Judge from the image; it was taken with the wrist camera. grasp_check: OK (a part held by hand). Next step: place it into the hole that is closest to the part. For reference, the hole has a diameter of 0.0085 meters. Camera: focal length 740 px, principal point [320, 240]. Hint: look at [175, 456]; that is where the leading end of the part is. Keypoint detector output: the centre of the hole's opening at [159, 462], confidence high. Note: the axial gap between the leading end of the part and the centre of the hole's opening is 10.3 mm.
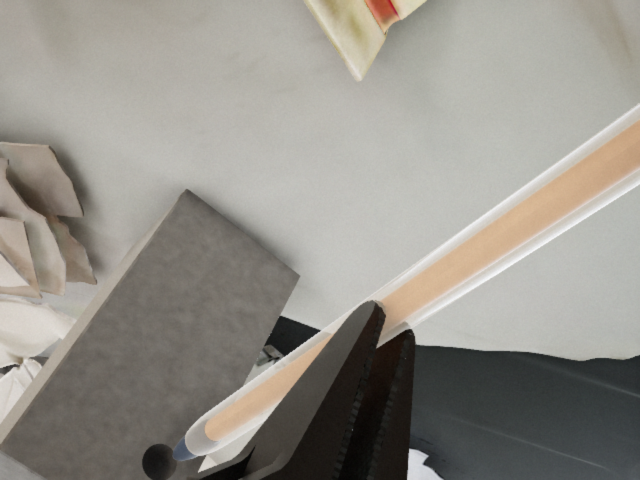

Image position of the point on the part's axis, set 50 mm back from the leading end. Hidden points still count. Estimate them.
[296, 374]

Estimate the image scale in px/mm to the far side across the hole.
4.1

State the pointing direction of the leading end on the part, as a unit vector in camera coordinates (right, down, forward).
[-0.57, 0.49, 0.66]

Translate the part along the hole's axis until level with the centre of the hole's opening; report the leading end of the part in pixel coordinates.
[158, 463]

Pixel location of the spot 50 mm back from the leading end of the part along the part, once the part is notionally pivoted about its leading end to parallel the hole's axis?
[287, 411]

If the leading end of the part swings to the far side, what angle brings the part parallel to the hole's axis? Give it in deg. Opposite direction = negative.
6

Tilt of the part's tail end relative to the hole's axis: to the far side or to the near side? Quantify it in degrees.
Far side, 6°

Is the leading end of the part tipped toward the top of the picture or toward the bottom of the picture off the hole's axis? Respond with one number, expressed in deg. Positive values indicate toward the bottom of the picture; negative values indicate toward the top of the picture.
6

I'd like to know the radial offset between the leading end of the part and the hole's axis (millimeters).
0.3 mm
